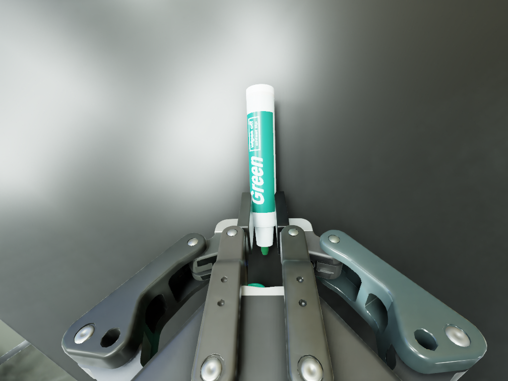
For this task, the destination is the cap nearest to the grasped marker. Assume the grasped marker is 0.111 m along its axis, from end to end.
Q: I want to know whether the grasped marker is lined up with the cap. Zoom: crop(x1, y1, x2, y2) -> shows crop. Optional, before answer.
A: crop(210, 200, 360, 350)
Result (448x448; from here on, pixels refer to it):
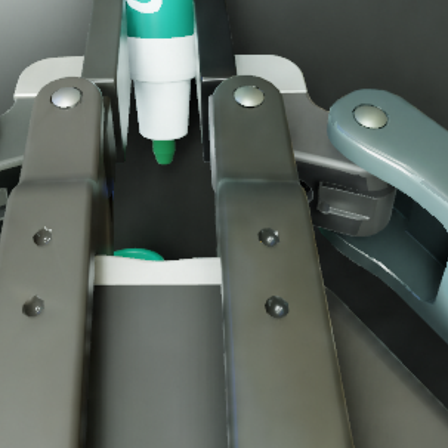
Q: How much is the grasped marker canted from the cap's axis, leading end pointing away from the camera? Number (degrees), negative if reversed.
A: 1
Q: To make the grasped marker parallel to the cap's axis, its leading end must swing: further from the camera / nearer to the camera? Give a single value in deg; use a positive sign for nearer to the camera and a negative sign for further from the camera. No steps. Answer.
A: 1
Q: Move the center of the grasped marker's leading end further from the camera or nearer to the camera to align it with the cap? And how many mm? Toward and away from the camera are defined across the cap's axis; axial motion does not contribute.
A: further, 2.6 mm
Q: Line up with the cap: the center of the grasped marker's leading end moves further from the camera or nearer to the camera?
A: further
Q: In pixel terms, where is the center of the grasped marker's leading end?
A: (164, 162)
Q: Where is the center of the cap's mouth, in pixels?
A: (131, 263)
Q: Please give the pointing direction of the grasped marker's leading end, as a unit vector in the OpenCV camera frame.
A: [0.03, 1.00, 0.06]
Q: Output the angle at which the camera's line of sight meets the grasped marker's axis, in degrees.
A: 70 degrees
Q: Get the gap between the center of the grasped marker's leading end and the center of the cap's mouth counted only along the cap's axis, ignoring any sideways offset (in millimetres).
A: 24.9 mm
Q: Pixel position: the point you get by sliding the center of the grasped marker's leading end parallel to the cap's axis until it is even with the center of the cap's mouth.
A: (169, 267)
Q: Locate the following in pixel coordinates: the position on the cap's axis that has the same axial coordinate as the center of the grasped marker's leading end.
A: (125, 160)
